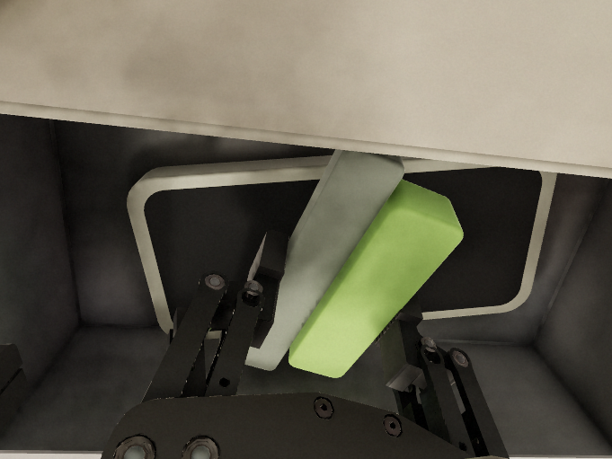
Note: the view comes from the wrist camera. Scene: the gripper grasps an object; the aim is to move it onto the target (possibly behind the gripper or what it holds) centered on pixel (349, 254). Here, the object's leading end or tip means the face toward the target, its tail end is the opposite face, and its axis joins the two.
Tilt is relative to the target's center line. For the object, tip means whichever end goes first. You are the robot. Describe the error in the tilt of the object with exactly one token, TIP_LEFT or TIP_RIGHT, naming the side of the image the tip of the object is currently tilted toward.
TIP_RIGHT
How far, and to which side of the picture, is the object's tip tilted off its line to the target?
9° to the right
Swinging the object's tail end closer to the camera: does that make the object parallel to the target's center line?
yes
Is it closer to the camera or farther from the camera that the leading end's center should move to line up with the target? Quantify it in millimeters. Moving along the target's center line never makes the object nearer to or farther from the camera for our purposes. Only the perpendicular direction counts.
farther, 7.3 mm
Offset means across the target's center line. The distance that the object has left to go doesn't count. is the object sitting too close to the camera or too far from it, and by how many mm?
too close to the camera, 7.3 mm
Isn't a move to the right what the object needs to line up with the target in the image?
Yes
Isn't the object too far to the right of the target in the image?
No
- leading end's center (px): [333, 273]
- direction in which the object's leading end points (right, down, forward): [0.04, -0.58, 0.81]
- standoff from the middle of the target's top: 20.8 mm
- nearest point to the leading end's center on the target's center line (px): [358, 285]
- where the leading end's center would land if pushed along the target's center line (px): [327, 243]
